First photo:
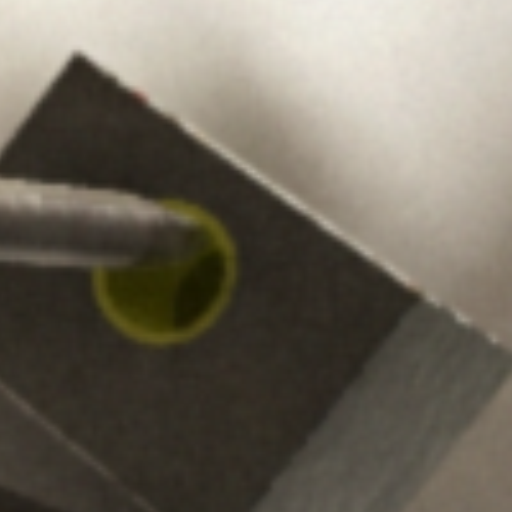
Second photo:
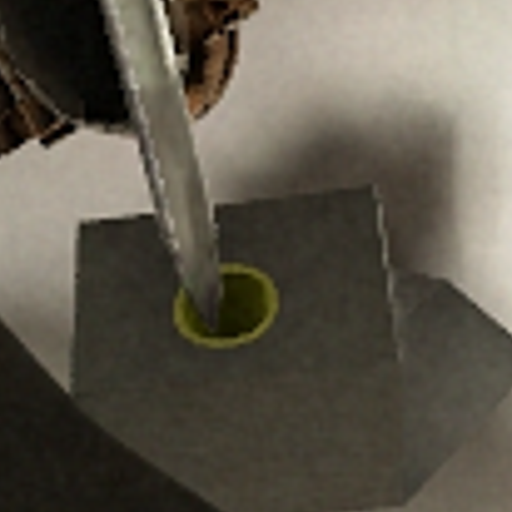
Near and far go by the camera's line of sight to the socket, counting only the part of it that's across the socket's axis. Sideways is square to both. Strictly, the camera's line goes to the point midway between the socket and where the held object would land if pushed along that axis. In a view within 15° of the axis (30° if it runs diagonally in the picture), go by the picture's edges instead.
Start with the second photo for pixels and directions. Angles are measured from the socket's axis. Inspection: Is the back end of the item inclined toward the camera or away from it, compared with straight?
The back end is inclined 10° away from the camera.
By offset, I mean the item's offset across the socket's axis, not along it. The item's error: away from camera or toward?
Toward the camera.
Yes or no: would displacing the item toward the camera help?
No
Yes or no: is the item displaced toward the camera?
Yes
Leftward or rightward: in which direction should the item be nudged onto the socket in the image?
Rightward
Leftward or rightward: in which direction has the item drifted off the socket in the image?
Leftward
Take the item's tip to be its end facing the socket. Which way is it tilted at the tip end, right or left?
right
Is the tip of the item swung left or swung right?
It's swung right.
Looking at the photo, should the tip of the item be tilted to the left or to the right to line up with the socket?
To the left.
